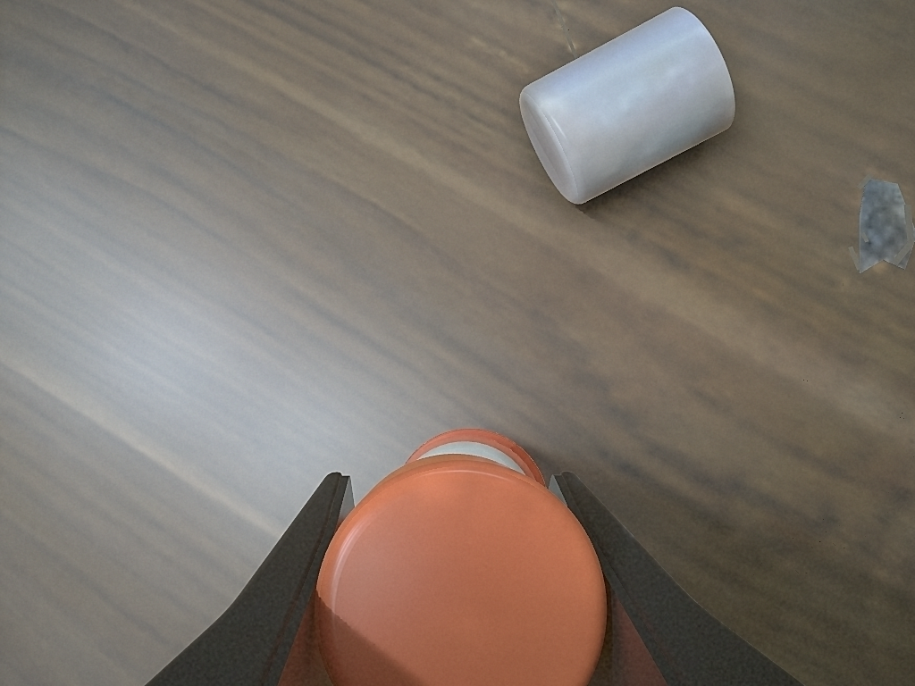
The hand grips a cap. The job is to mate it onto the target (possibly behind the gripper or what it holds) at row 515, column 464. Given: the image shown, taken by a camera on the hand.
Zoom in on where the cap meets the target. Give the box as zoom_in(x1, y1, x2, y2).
zoom_in(280, 276, 690, 686)
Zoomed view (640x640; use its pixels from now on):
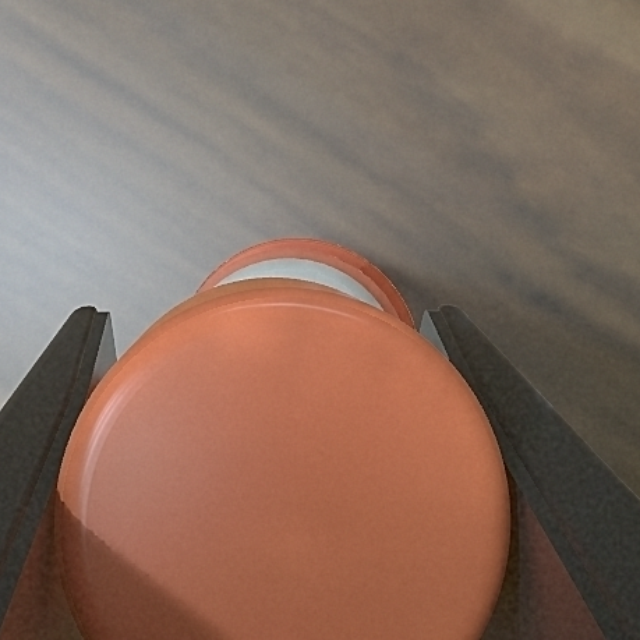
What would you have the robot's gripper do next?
Tilt the cap's back end 6° left, pivoting on its leading end. Move the cap 3.9 mm up in the image. Then slide it straight on.
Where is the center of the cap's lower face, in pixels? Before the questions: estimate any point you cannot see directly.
(272, 457)
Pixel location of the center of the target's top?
(287, 373)
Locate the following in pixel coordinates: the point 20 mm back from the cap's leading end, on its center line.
(282, 509)
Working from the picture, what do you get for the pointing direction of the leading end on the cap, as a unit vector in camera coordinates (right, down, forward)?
[-0.03, 0.11, 0.99]
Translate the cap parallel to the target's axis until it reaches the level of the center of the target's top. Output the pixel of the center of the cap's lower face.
(294, 413)
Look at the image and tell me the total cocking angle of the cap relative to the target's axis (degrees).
6°
